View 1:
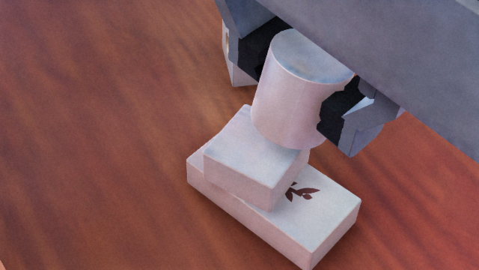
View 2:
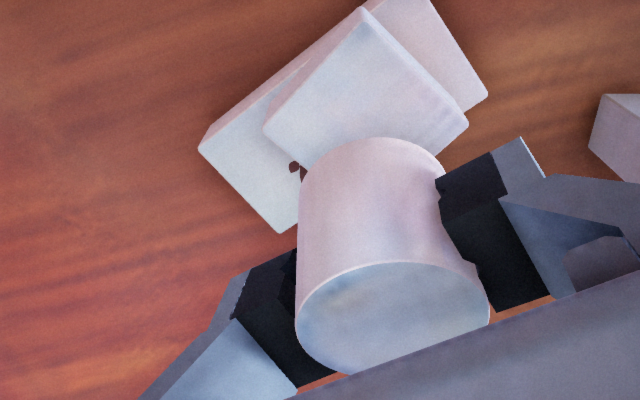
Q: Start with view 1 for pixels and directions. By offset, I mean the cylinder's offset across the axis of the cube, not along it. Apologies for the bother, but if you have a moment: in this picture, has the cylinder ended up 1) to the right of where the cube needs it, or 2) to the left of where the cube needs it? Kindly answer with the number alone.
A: 1

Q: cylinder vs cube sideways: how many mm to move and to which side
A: 10 mm, left

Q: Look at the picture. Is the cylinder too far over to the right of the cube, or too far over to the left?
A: right

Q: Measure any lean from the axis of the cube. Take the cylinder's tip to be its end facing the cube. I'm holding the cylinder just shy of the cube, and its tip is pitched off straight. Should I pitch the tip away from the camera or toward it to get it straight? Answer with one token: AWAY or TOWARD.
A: AWAY

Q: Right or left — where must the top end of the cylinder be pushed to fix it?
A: It must be pushed to the left.

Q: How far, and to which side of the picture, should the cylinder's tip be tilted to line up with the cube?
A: 10° to the right

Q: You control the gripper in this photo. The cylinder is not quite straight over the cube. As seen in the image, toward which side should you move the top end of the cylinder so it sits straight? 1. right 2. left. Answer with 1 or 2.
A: 2

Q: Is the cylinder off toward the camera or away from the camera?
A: away from the camera

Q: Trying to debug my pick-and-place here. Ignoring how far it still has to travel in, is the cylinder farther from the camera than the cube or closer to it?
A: Farther
